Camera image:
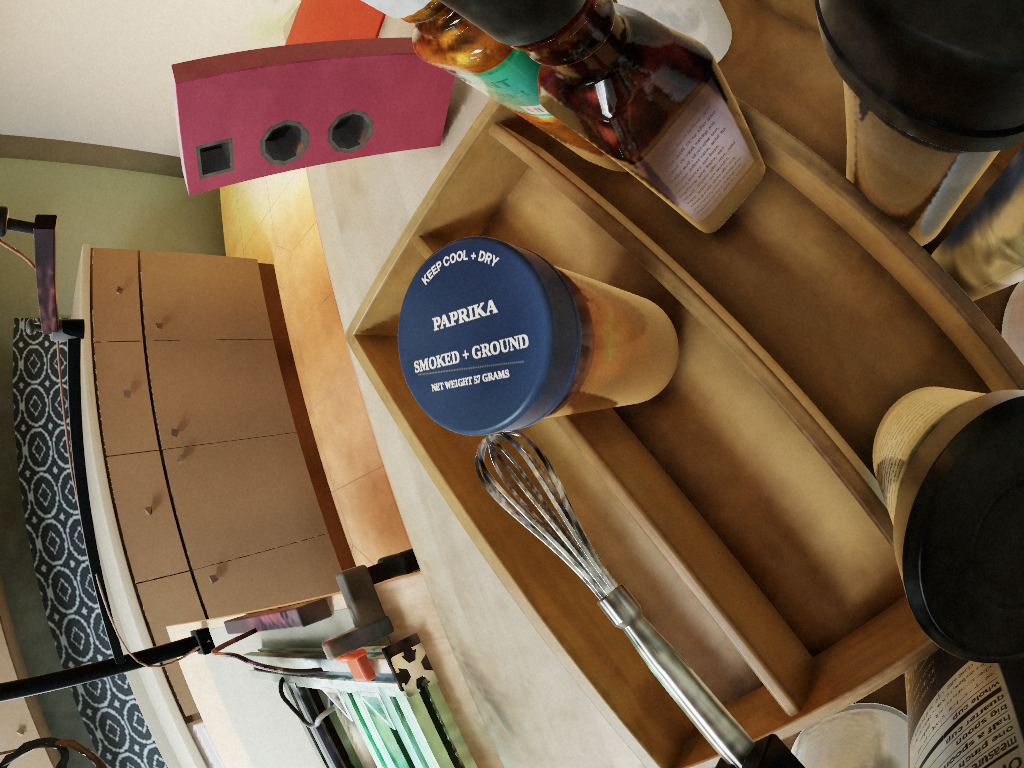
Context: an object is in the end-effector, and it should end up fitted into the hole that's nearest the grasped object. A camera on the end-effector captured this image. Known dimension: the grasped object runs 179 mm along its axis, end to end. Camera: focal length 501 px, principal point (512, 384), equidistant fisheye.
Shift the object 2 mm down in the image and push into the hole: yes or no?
No. Swing the object's back end 3° down in the image, pivoting on its leading end. Then make that move, and guide it straight in.

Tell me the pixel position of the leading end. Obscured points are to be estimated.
(489, 436)

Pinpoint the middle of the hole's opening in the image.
(285, 143)

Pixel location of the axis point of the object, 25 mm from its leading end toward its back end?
(541, 504)

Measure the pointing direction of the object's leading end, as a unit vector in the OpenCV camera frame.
[-0.57, -0.70, 0.42]

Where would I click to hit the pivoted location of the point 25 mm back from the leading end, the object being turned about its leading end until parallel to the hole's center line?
(540, 506)

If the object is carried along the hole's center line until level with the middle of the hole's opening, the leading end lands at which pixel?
(284, 139)

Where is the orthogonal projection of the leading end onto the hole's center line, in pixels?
(488, 439)
